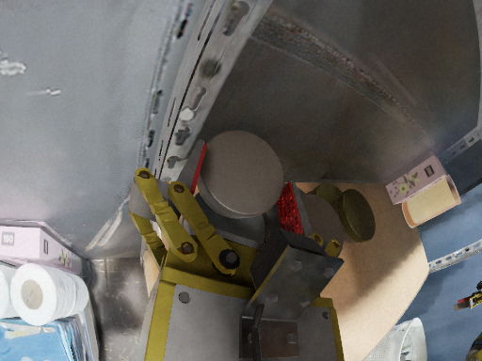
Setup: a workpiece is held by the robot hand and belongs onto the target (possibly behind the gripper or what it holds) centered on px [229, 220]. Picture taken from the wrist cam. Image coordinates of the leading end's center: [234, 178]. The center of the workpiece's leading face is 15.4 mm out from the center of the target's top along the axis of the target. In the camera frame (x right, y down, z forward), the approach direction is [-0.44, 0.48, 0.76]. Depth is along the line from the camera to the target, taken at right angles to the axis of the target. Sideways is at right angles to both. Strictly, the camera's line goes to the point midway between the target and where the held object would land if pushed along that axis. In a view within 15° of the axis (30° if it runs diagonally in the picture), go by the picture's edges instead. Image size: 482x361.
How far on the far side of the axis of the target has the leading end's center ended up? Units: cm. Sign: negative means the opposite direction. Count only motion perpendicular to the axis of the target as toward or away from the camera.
+2.72

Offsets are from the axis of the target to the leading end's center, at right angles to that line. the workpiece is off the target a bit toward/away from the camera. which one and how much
away, 27.2 mm

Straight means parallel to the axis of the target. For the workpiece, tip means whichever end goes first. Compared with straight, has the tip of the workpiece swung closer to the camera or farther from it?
farther

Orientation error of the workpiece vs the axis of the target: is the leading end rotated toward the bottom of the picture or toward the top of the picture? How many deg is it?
up, 6°
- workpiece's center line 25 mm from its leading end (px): [246, 169]
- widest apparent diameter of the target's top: 83 px
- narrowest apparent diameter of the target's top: 71 px
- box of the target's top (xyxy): [188, 183, 265, 262]
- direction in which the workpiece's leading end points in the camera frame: [-0.41, 0.30, 0.86]
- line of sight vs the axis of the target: 31°
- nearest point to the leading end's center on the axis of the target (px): [236, 215]
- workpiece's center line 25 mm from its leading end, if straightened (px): [247, 164]
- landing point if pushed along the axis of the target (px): [228, 186]
